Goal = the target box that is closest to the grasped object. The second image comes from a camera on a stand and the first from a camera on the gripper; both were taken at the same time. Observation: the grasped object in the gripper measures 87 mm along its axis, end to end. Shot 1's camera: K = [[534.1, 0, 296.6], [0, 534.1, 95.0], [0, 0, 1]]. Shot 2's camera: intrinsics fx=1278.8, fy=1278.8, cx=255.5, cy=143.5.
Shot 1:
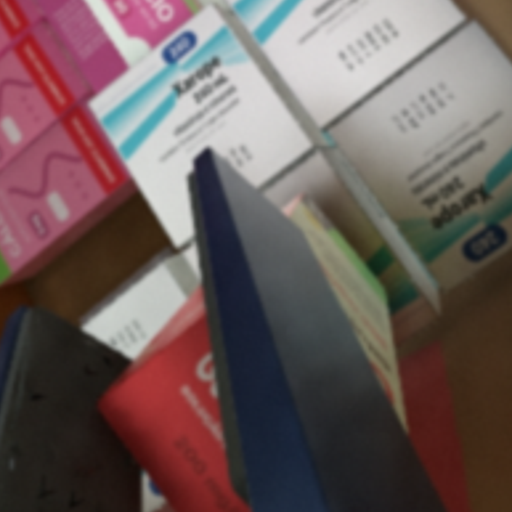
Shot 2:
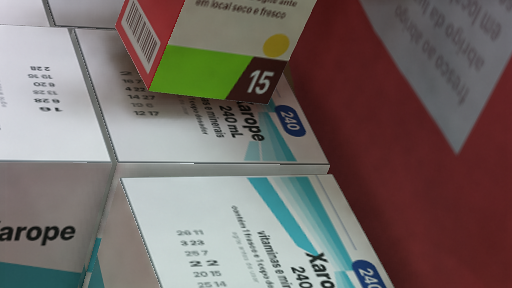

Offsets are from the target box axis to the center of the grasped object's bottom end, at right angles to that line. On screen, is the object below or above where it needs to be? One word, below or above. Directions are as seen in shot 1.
above
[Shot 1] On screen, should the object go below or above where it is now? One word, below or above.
below
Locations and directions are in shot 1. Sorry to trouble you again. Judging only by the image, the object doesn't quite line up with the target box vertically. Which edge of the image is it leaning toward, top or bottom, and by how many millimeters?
Top, 5 mm
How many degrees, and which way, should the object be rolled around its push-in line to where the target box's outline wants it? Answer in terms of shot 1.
3° clockwise.
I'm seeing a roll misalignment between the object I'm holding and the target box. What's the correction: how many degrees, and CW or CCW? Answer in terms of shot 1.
3° CW
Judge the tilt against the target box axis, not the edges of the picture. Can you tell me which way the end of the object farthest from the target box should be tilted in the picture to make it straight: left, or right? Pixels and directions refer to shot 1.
Left
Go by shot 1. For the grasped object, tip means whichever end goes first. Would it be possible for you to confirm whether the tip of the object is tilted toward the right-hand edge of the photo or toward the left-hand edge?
It is tilted toward the left-hand edge.
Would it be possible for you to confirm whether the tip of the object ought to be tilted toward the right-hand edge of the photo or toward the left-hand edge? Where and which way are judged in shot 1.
It ought to be tilted toward the right-hand edge.
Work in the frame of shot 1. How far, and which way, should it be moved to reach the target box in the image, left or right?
2 mm left
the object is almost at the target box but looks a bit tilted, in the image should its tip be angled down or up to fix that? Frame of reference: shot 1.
its tip should be angled down.
